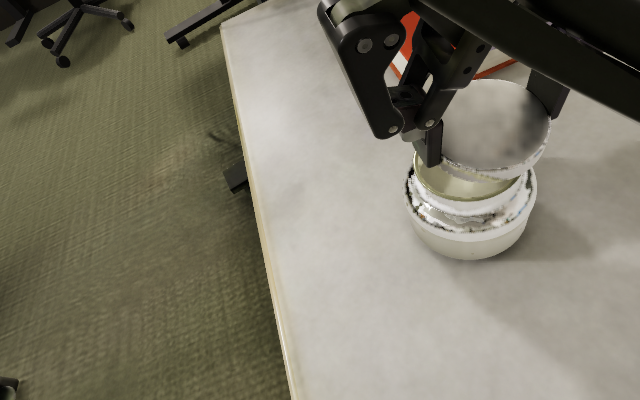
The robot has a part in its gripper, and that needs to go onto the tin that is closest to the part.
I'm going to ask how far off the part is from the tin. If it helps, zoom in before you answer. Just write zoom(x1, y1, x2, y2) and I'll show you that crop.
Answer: zoom(340, 20, 610, 290)
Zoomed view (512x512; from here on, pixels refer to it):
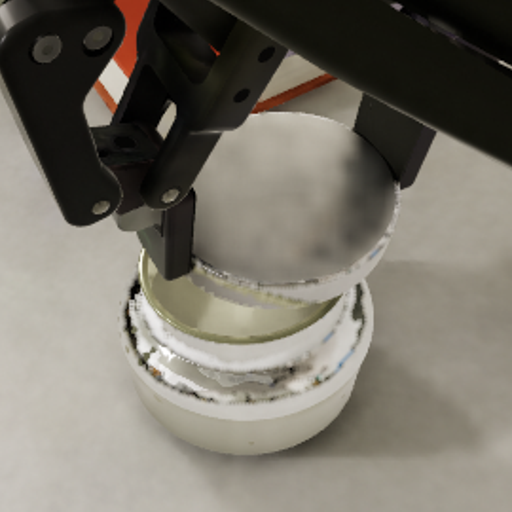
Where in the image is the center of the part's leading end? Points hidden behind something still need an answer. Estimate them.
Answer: (269, 218)
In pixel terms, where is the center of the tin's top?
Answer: (239, 258)
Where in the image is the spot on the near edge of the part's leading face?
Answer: (265, 310)
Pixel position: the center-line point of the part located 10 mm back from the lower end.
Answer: (274, 197)
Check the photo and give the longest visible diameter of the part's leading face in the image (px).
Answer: 229
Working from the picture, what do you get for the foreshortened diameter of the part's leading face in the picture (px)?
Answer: 172
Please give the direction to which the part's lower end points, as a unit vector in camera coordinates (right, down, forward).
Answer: [0.25, 0.45, 0.85]
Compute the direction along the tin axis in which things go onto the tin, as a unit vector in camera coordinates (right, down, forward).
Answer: [0.30, 0.53, 0.79]
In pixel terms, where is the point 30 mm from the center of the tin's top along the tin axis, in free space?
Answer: (240, 189)
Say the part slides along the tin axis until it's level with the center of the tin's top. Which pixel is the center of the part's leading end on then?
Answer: (268, 231)
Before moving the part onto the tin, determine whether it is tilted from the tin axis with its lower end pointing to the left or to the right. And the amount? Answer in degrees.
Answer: 4 degrees left
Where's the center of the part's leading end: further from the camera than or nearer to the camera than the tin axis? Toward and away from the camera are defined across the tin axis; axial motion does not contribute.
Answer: Further
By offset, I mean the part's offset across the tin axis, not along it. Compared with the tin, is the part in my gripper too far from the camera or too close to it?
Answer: It's too far from the camera.
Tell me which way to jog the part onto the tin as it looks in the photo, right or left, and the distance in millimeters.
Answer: Left, 7.9 millimeters
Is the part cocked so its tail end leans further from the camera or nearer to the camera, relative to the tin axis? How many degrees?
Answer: 5 degrees nearer
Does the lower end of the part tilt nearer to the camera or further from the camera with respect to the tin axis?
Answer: Further
